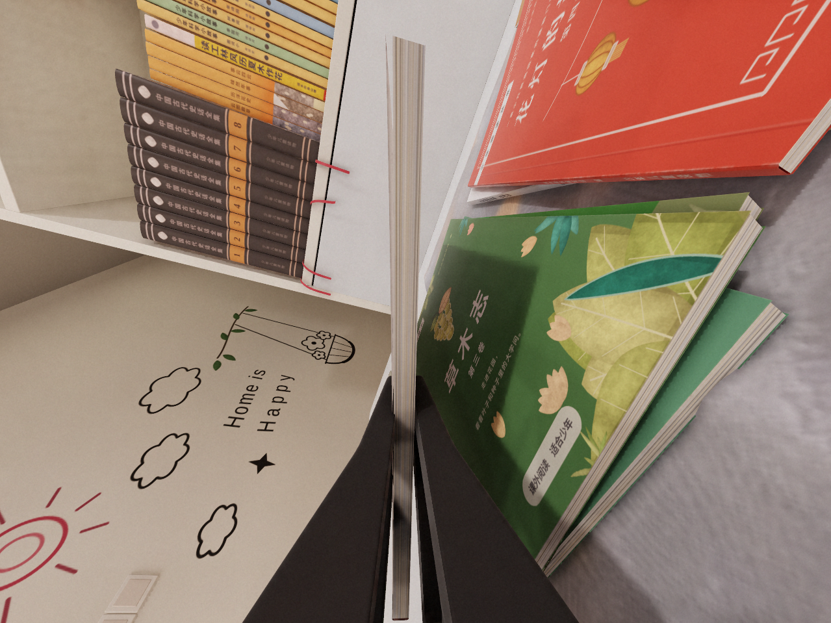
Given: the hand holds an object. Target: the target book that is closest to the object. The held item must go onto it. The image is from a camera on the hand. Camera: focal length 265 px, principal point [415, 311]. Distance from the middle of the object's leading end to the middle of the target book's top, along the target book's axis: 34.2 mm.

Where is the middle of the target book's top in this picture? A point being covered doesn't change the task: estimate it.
[453, 342]
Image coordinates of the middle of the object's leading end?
[407, 311]
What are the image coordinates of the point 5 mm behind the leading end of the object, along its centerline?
[400, 311]
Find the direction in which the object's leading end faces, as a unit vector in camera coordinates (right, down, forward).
[1.00, 0.01, 0.05]
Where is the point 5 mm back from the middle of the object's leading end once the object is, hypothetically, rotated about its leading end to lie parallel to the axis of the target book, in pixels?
[400, 309]
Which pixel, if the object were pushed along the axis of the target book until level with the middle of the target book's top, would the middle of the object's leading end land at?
[452, 322]
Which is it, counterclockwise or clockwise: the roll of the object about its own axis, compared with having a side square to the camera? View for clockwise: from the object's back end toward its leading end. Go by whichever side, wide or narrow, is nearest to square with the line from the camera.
Clockwise
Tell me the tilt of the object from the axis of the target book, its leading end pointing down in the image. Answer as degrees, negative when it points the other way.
-12.9
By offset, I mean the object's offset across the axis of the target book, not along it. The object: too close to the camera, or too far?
Too far
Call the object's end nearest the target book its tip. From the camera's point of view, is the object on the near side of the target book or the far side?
The far side.
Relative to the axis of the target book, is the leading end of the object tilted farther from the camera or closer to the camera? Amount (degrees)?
Closer, 9.5°
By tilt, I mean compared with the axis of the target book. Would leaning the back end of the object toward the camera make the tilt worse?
No
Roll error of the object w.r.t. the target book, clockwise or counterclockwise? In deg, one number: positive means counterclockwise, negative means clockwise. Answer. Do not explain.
5.2
